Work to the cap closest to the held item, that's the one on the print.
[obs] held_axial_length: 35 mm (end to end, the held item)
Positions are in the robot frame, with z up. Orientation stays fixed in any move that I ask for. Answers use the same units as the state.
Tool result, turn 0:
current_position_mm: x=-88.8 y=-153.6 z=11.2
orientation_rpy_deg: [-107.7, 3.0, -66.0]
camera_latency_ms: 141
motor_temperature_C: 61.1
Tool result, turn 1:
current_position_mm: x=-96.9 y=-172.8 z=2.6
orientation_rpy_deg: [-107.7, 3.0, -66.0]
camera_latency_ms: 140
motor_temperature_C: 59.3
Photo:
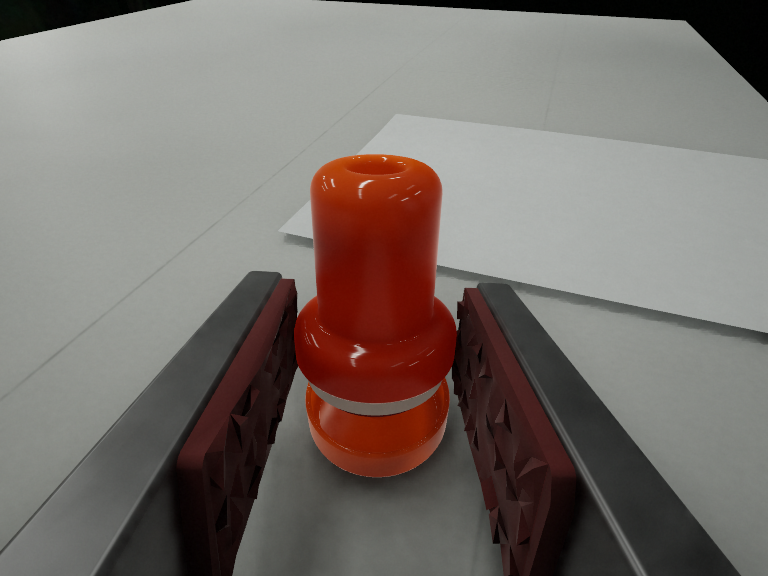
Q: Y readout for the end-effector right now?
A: -172.8
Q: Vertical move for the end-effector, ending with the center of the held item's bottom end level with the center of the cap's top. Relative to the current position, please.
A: x=0.0 y=0.0 z=-4.1
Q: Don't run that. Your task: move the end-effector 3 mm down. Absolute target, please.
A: x=-96.9 y=-172.8 z=-0.4
